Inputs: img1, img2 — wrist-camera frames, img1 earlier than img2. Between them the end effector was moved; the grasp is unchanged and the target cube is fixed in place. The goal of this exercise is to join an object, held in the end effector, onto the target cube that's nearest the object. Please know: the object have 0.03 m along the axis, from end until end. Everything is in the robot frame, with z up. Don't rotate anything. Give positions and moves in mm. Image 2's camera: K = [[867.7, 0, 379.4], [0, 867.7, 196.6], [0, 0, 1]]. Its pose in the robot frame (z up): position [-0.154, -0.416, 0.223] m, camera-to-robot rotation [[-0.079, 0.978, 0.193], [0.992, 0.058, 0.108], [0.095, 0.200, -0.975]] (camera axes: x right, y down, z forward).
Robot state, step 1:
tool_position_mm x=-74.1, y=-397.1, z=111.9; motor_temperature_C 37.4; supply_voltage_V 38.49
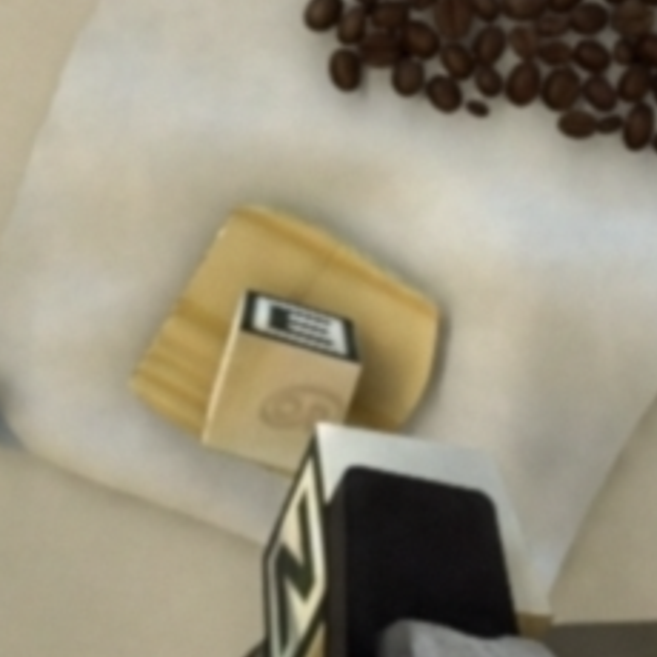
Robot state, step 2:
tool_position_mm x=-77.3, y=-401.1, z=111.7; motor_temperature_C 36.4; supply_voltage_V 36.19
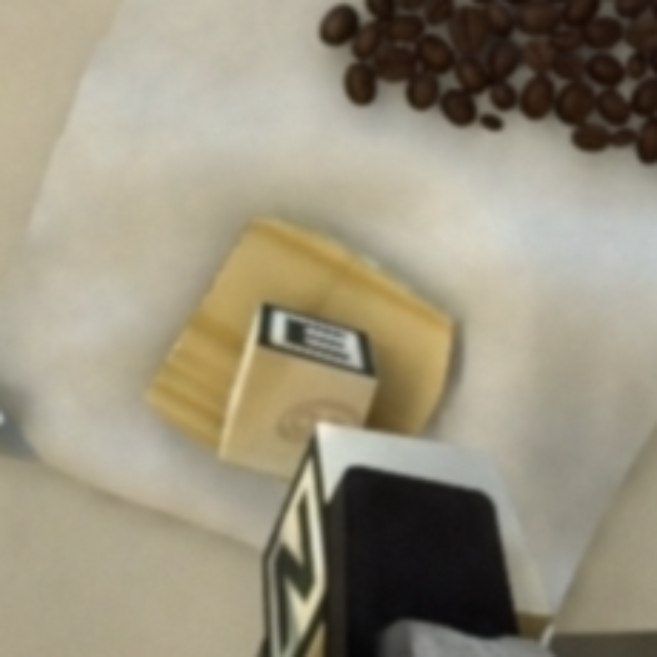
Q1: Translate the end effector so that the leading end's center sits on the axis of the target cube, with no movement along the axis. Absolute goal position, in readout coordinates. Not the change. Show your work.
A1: Now at x=-77.3, y=-401.1, z=111.7
Move by x=13.0, y=-11.4, z=0.0
x: -77.3 + 13.0 = -64.3
y: -401.1 - 11.4 = -412.5
z: 111.7 + 0.0 = 111.7
Answer: x=-64.3, y=-412.5, z=111.7
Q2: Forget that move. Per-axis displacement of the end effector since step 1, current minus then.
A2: x=-3.2, y=-4.0, z=-0.2
